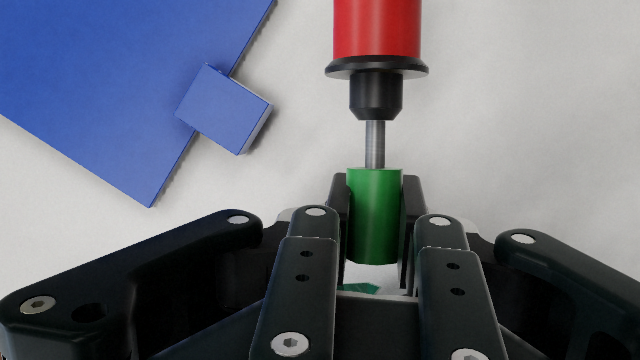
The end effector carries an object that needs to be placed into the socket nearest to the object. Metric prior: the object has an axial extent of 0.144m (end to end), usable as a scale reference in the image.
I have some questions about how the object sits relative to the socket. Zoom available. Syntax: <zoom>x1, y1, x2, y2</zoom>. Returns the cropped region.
<zoom>190, 90, 460, 360</zoom>
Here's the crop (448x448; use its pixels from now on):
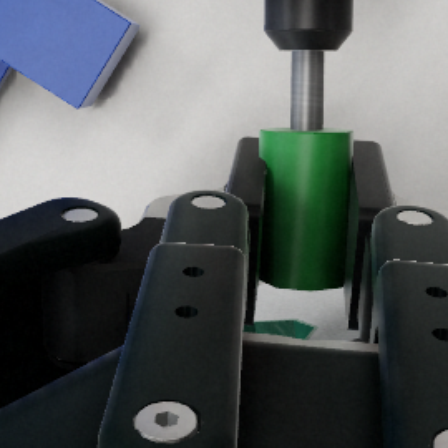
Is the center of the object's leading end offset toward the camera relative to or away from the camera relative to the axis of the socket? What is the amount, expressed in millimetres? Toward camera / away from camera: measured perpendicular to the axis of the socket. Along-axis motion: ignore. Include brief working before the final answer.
Leading end at [304, 280], socket at [258, 336]
Gap along the axis ≈ 10.5 mm
Pushed straight in, it lands at [312, 335]
Its miss has a component of 6.8 px toward the camera
Scale that way ≈ 1.49 px/mm
Offset = 6.8 / 1.49 = 4.6 mm
Answer: 4.6 mm toward
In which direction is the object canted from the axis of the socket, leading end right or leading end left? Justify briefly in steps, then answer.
Leading end at [304, 280]
30 mm back along its center line: [306, 118]
If it were straight, that would be at [279, 120]
The difference has a component of 26.8 px right
At about 5.49 px/mm, that's 26.8 / 5.49 = 4.9 mm
Its back end leans asin(4.9 / 30) = 9° that way, so its leading end points left
Answer: left
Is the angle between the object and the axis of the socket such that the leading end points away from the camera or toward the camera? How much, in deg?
1° away
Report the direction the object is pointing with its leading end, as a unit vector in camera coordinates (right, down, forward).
[-0.01, 1.00, 0.08]
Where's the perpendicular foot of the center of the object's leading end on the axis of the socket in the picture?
[250, 283]
